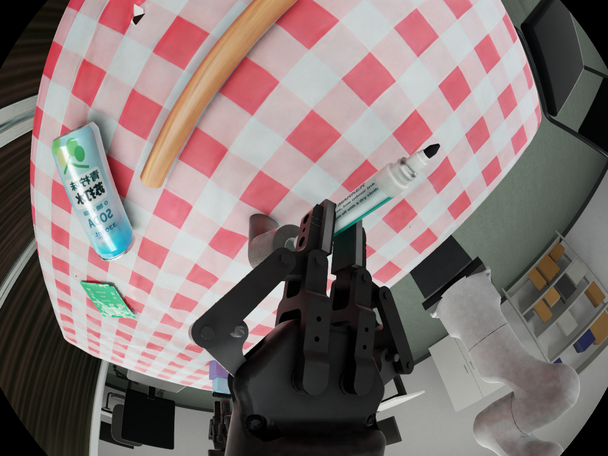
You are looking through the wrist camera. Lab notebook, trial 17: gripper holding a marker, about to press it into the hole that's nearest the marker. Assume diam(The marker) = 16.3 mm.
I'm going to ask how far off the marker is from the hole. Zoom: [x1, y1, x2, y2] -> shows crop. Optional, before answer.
[270, 150, 400, 280]
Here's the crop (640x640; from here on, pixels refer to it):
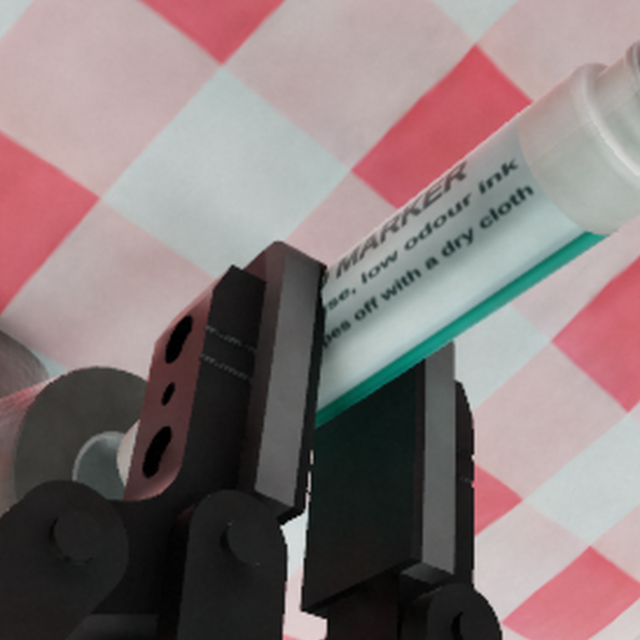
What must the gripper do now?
Swing the marker's rear end 12.4° down in the image and 4.8° farther from the camera, pivoting on its leading end. Move the marker 1.0 mm down in the image and 4.3 mm farther from the camera. Then guide it straight in.
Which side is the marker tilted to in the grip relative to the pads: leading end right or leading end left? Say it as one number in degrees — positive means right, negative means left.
0.0
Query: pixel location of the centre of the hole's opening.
x=117, y=485
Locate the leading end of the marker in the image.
x=156, y=469
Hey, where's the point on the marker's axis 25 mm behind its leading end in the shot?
x=240, y=409
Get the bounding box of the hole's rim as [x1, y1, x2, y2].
[76, 436, 156, 535]
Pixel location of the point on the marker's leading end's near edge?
x=117, y=480
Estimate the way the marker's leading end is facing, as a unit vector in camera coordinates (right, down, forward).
[-0.49, 0.40, 0.77]
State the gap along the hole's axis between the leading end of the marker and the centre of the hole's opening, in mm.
16.7
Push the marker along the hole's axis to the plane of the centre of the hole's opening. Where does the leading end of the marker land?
x=97, y=484
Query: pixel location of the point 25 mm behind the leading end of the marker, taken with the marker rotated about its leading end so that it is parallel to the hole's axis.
x=262, y=442
